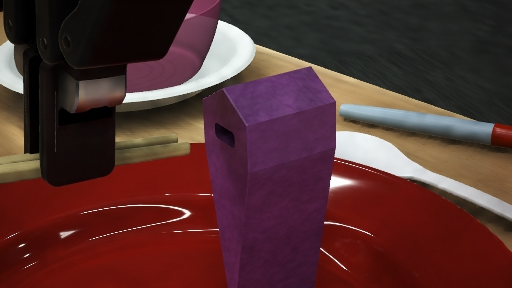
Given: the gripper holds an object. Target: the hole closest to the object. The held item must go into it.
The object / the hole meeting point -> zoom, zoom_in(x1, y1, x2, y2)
zoom_in(60, 60, 260, 260)
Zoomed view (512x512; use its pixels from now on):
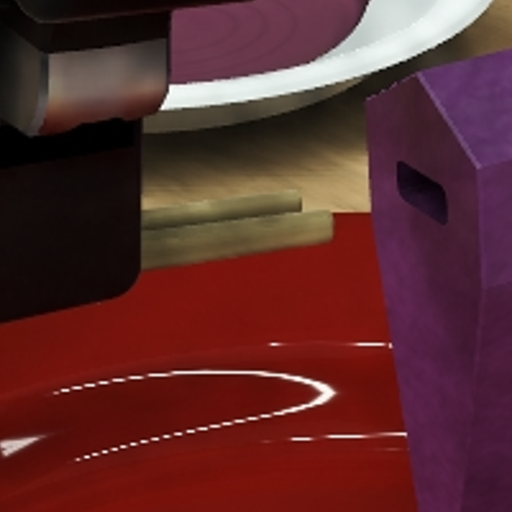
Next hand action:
Tilt the object's rear end 6 degrees toward the bottom of the picture and 6 degrees to the far side, pivoting on its leading end. Move the object 0.9 mm toward the bottom of the picture and 4.9 mm to the far side. Then push it straight in.
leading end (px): (311, 215)
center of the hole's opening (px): (421, 192)
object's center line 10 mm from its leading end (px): (244, 225)
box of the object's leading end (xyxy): [288, 190, 335, 241]
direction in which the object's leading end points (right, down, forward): [0.81, -0.12, 0.57]
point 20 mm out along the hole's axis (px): (289, 228)
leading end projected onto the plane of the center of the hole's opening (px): (436, 181)
